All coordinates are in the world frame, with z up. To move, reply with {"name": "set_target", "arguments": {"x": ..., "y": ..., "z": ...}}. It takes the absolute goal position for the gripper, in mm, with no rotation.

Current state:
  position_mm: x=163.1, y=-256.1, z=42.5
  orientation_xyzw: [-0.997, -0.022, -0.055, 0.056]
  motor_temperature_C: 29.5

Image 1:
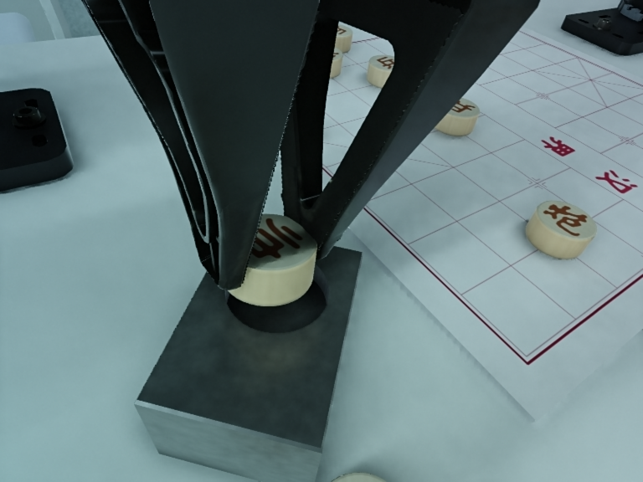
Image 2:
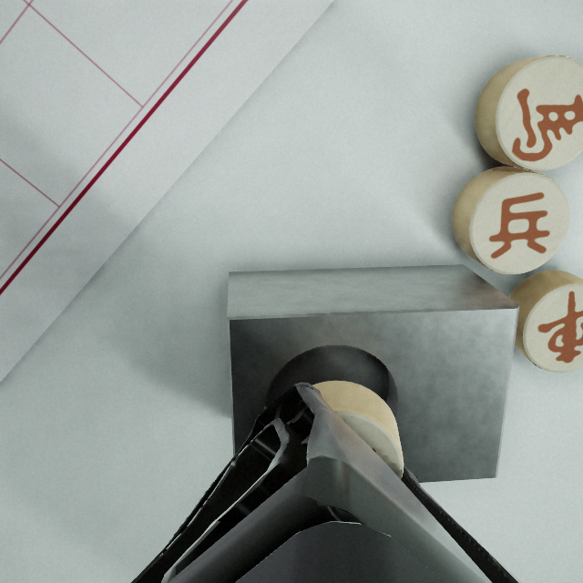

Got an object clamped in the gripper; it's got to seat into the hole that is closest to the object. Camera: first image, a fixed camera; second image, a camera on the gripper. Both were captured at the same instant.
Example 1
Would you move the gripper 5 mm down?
{"name": "set_target", "arguments": {"x": 163.1, "y": -256.1, "z": 37.5}}

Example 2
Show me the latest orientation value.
[-0.997, -0.022, -0.055, 0.056]

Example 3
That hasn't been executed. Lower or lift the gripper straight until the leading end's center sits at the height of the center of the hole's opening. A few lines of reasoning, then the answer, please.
Now at x=163.1, y=-256.1, z=42.5
Move by x=0.0, y=0.0, z=-5.1
x: 163.1 + 0.0 = 163.1
y: -256.1 + 0.0 = -256.1
z: 42.5 - 5.1 = 37.4
Final answer: {"name": "set_target", "arguments": {"x": 163.1, "y": -256.1, "z": 37.4}}
